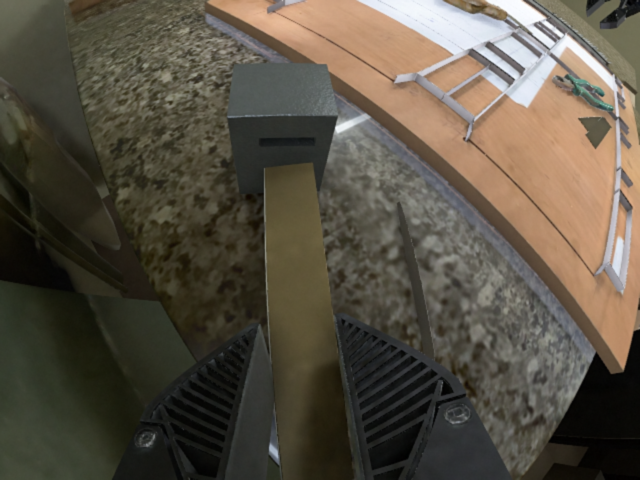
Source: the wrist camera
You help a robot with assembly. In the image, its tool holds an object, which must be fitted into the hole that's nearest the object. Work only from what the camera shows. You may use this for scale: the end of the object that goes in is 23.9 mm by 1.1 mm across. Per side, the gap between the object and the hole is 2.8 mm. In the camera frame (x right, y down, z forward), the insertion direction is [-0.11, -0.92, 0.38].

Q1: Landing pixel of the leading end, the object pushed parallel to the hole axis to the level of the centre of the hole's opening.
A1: (286, 142)

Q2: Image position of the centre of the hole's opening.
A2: (287, 141)

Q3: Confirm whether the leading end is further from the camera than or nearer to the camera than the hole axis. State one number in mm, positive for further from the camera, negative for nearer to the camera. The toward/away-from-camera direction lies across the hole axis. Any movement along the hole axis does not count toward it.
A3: +0.4

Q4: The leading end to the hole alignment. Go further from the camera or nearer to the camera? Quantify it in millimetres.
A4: 0.4 mm nearer

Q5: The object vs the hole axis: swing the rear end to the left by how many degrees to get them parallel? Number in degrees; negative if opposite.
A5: 0

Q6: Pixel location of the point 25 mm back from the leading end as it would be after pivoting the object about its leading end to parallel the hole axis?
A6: (291, 210)

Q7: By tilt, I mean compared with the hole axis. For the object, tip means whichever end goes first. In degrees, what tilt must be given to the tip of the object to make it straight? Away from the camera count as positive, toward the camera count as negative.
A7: -8°

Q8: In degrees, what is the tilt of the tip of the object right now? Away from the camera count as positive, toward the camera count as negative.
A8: +8°

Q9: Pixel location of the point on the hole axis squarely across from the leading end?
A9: (288, 165)

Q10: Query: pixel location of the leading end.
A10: (288, 165)

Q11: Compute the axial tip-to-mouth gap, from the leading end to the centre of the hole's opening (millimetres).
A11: 15.1

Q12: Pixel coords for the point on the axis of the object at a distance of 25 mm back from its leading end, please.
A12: (291, 206)

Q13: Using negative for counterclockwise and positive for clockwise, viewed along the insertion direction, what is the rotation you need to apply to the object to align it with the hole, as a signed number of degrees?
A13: +8°

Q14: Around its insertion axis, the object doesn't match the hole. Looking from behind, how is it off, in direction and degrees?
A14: Counter-clockwise by 8°

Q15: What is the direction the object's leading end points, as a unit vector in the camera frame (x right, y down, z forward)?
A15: [-0.11, -0.86, 0.50]
